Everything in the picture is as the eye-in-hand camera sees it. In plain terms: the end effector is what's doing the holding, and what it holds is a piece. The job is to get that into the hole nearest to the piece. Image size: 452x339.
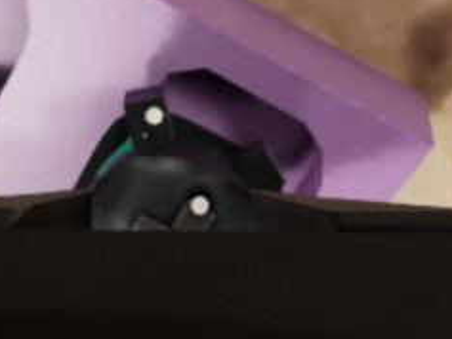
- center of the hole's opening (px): (216, 176)
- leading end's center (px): (175, 201)
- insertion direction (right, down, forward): [0.13, -0.43, 0.89]
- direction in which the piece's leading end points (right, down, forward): [0.00, -0.24, 0.97]
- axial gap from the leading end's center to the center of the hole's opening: 8.7 mm
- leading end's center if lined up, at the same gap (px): (212, 202)
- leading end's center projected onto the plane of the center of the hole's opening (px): (181, 175)
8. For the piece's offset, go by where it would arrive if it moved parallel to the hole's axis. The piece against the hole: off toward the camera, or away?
away
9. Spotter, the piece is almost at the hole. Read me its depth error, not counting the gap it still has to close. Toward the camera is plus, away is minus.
-1.4 mm
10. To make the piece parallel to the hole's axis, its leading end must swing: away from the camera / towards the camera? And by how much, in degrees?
towards, 13°
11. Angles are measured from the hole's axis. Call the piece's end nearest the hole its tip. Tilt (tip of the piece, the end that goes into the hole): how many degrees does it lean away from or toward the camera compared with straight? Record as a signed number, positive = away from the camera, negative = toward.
13°
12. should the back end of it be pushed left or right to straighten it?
left
